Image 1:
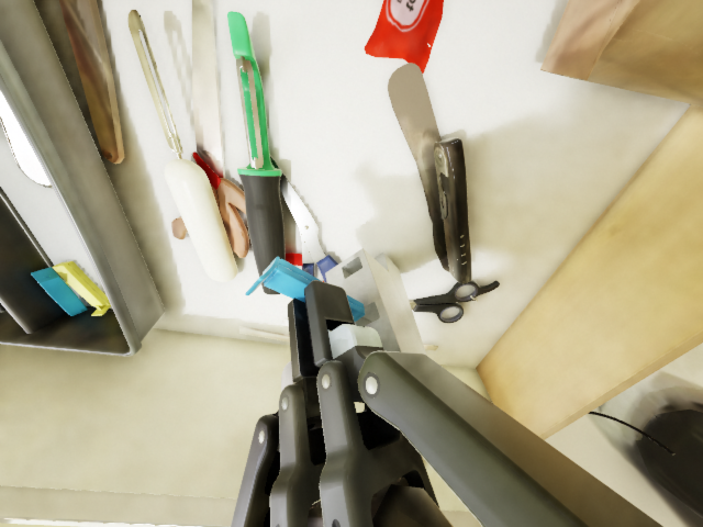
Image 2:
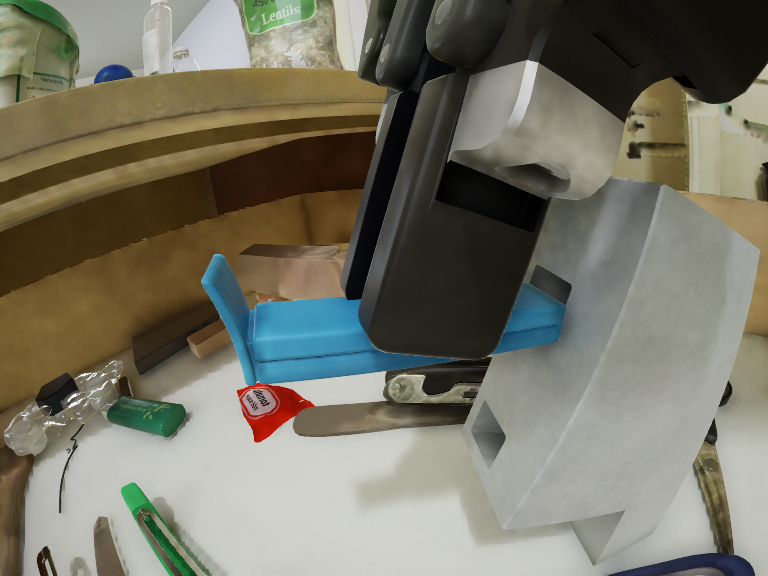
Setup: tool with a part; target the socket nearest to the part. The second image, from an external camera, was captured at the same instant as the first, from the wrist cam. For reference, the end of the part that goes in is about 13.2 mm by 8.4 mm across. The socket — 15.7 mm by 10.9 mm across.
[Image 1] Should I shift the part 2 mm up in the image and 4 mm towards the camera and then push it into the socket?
Not yet. Swing the part's tail end 15° towards the camera, pivoting on its leading end. Then make that move, and guide it straight in.

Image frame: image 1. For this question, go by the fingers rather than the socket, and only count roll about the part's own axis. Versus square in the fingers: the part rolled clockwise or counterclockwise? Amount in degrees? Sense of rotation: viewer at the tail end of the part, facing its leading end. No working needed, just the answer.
0°

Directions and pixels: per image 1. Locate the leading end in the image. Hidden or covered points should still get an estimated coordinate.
[357, 314]

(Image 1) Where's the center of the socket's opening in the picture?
[366, 315]

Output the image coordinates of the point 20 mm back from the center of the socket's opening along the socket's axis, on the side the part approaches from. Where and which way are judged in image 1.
[346, 305]

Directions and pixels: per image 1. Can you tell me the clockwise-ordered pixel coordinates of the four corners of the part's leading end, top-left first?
[348, 314], [364, 303], [365, 315], [350, 326]

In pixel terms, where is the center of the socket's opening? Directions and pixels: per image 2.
[544, 297]

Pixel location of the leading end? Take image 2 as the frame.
[543, 311]

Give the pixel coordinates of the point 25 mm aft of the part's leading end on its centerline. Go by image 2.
[432, 323]

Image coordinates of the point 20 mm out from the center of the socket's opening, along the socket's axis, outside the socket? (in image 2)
[462, 278]

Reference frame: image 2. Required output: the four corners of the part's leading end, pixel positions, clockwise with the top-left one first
[527, 281], [568, 305], [558, 343], [521, 316]

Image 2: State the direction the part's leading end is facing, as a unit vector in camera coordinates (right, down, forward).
[0.96, -0.06, 0.28]

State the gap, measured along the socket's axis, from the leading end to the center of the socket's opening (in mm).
2

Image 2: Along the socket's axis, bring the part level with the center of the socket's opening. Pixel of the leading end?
[552, 313]

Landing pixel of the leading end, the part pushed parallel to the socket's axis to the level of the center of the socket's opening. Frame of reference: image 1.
[359, 315]
